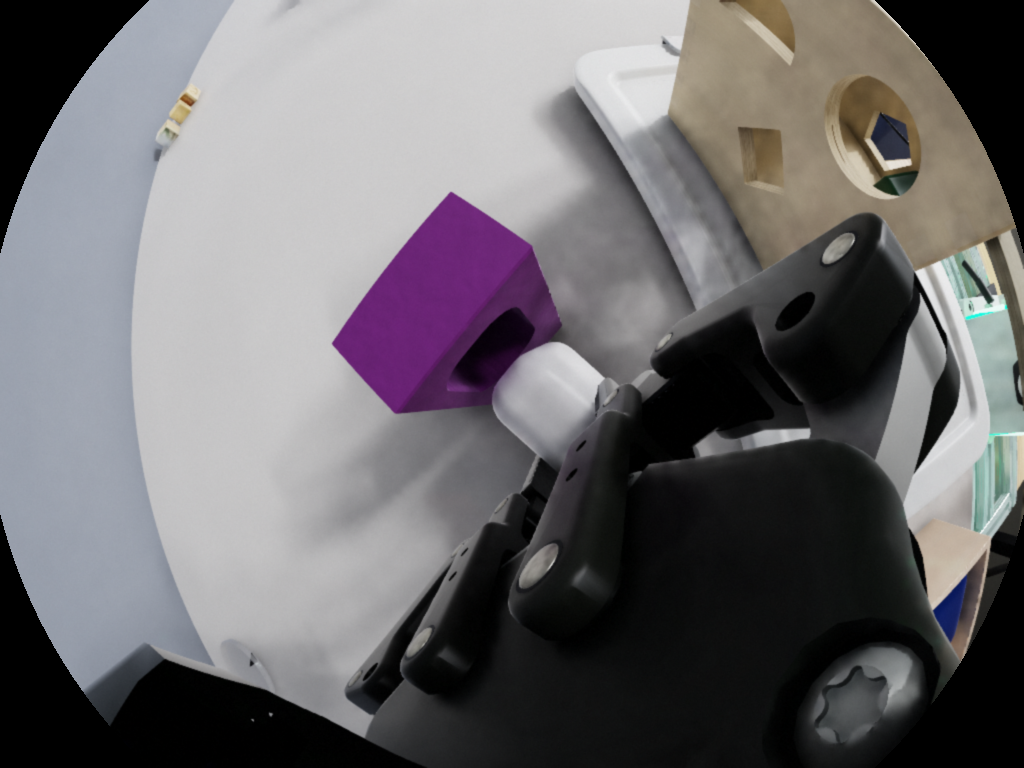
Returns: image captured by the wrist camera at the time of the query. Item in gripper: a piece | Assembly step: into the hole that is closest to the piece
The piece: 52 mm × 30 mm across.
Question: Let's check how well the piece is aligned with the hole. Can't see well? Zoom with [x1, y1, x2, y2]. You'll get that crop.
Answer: [360, 230, 610, 480]
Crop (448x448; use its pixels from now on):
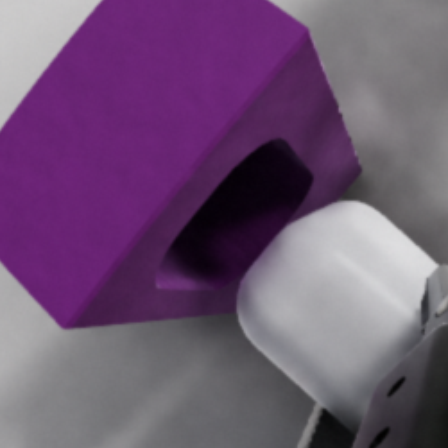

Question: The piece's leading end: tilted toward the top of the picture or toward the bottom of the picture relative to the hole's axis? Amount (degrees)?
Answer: Up, 1°

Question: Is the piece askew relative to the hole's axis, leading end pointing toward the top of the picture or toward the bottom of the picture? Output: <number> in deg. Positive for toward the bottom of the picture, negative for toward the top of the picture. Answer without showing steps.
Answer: -1

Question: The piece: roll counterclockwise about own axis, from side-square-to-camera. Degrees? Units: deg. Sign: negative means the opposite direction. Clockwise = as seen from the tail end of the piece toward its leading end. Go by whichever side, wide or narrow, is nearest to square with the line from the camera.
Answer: 17

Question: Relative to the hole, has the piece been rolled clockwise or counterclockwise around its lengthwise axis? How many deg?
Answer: Counterclockwise, 13°

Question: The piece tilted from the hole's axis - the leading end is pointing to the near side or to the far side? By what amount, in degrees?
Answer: Near side, 5°

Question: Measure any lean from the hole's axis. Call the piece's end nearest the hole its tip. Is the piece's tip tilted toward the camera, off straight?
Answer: Yes.

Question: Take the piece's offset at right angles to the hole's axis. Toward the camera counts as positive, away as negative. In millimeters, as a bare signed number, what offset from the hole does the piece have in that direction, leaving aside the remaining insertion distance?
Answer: -17.3

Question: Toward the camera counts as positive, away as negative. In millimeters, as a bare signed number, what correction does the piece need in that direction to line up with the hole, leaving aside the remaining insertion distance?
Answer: 17.3
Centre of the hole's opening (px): (245, 225)
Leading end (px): (285, 238)
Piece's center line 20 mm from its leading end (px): (355, 301)
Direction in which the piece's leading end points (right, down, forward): [-0.74, -0.67, 0.08]
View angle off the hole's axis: 75°
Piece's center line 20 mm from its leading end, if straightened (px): (356, 300)
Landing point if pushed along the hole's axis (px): (271, 226)
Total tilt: 5°
